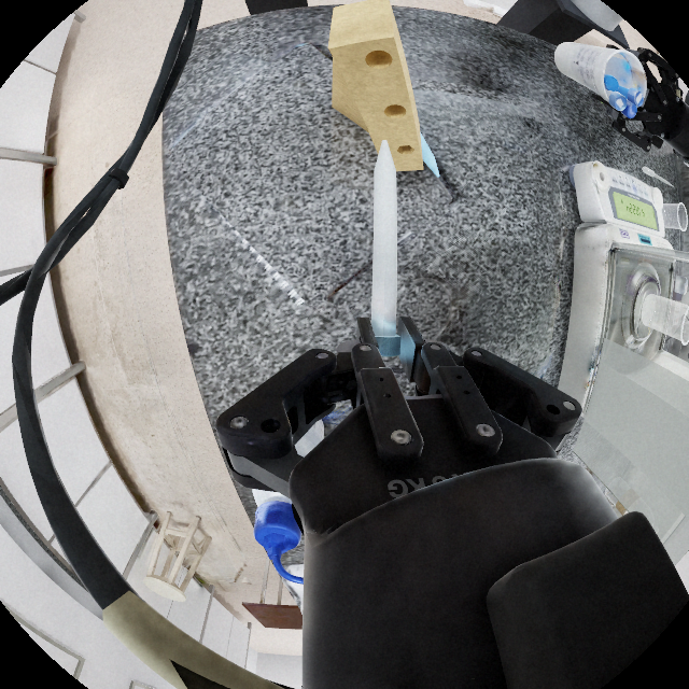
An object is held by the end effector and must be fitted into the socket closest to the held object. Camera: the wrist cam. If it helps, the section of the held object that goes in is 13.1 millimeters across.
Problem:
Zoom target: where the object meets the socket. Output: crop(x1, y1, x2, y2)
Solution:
crop(270, 70, 440, 240)
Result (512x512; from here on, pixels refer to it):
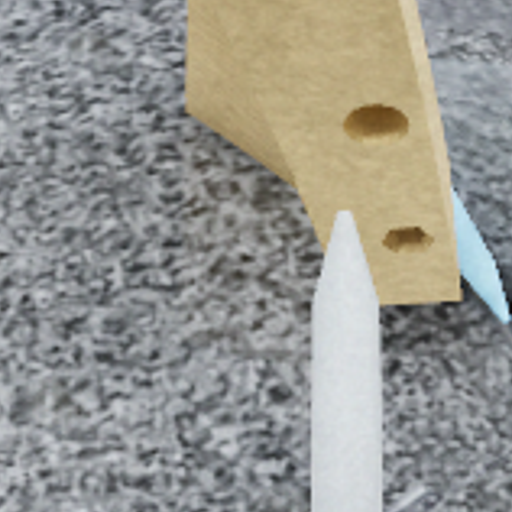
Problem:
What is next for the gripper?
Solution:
Swing the object's rear end 6° closer to the camera, pivoting on its leading end. Shift the object 7.8 mm right and 2.4 mm farther from the camera. Then slide it straight in.
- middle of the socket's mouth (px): [376, 125]
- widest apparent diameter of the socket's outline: 67 px
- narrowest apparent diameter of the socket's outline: 42 px
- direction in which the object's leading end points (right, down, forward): [0.02, -0.99, -0.14]
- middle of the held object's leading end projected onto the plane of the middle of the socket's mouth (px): [341, 119]
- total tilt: 6°
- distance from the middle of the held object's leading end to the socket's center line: 8.2 mm
